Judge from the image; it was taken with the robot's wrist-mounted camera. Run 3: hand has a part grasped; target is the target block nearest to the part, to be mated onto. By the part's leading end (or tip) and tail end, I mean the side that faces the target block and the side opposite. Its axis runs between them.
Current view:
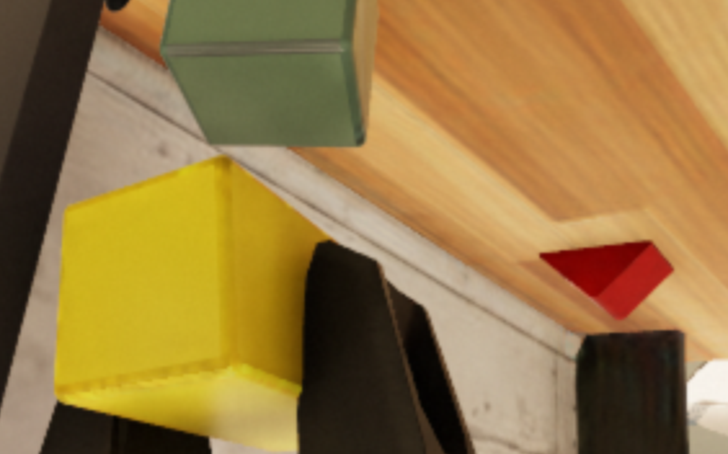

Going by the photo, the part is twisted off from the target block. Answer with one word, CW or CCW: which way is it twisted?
CCW
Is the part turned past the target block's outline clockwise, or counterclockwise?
counterclockwise
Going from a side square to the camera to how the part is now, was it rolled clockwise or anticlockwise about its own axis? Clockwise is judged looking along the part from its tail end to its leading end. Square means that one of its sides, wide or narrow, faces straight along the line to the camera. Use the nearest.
Anticlockwise
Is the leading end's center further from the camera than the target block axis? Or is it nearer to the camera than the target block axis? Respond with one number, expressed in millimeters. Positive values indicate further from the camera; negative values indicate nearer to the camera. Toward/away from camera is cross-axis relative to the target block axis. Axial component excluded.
12.3
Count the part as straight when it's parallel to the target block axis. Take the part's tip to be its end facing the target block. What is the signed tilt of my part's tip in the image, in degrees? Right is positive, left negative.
-10°
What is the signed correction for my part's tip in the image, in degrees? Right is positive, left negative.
10°
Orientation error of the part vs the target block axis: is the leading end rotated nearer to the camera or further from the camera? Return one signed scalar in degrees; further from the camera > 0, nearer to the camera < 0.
3
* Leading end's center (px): [250, 248]
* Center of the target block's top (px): [267, 104]
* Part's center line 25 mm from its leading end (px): [255, 398]
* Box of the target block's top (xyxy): [153, 47, 365, 151]
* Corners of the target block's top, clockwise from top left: [153, 50], [352, 47], [365, 151], [203, 148]
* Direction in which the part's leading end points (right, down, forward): [-0.01, -0.91, 0.41]
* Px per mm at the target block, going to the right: 6.2
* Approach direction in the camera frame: [0.16, -0.92, 0.36]
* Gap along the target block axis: 20.2 mm
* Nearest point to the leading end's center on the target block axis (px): [250, 219]
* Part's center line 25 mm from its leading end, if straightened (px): [228, 398]
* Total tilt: 10 degrees
